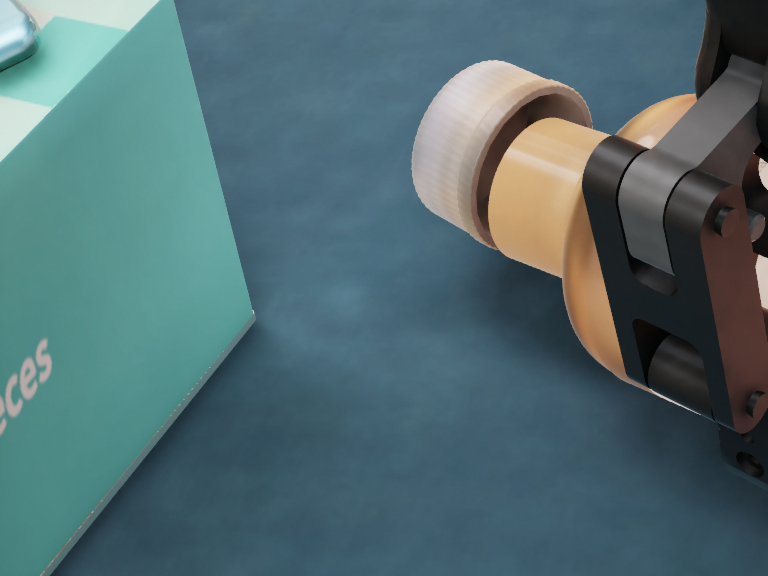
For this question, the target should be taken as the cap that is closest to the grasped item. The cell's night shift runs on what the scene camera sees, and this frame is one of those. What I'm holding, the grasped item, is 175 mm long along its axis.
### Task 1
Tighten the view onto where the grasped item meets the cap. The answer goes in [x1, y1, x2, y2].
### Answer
[360, 10, 680, 330]
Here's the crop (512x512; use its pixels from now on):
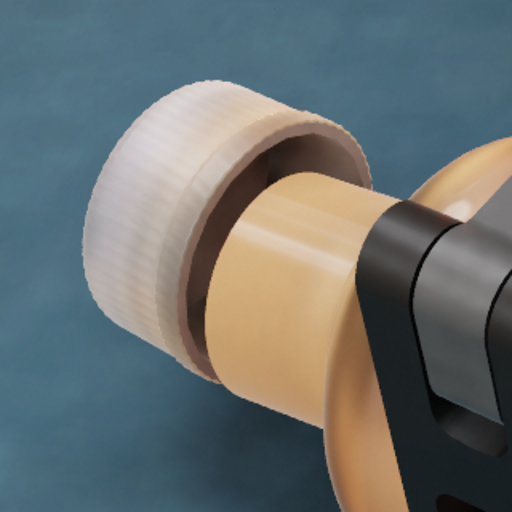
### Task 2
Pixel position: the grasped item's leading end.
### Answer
[284, 287]
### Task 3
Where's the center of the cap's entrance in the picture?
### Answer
[276, 254]
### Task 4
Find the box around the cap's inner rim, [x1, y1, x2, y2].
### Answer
[186, 133, 363, 372]
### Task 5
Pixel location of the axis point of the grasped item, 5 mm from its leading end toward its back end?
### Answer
[310, 296]
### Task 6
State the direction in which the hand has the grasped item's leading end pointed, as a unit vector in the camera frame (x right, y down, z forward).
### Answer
[-0.71, -0.30, 0.63]
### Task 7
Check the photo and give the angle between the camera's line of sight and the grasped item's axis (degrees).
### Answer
53°
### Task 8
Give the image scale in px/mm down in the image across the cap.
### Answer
6.9
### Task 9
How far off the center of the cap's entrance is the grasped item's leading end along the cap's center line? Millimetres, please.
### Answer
4 mm
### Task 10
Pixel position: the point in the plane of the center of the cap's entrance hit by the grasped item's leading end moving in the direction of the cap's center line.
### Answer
[263, 276]
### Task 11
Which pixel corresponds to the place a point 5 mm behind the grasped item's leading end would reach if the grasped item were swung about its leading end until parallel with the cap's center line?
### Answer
[309, 299]
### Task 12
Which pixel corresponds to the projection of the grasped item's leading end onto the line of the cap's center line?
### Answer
[297, 265]
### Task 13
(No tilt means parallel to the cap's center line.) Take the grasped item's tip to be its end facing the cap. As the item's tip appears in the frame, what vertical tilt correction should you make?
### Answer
Tip tilted up
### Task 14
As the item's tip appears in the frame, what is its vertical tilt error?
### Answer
Tip tilted down
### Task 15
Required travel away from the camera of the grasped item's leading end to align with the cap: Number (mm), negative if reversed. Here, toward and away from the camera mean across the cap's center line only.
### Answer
0
